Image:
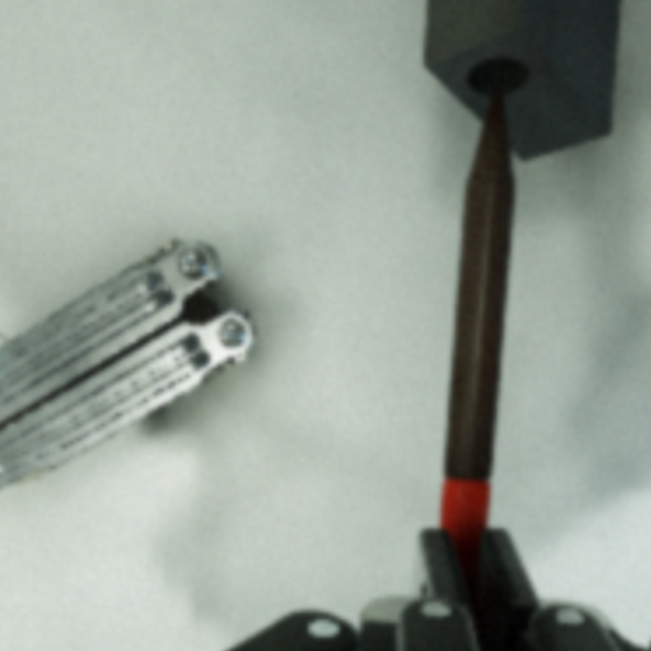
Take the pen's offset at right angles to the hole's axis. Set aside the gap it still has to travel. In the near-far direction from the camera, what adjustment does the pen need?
Move it nearer the camera.

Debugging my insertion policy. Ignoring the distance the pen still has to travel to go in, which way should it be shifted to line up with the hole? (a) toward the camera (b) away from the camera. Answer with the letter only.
a

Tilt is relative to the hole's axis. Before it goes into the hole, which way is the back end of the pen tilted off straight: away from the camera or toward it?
The back end is tilted 6.8° away from the camera.

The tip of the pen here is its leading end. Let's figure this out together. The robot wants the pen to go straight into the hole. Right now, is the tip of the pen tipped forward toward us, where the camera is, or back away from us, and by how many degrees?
Forward toward us, 6.8 degrees.

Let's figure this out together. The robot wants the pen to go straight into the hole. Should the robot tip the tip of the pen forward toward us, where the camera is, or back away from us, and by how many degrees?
Back away from us, 6.8 degrees.
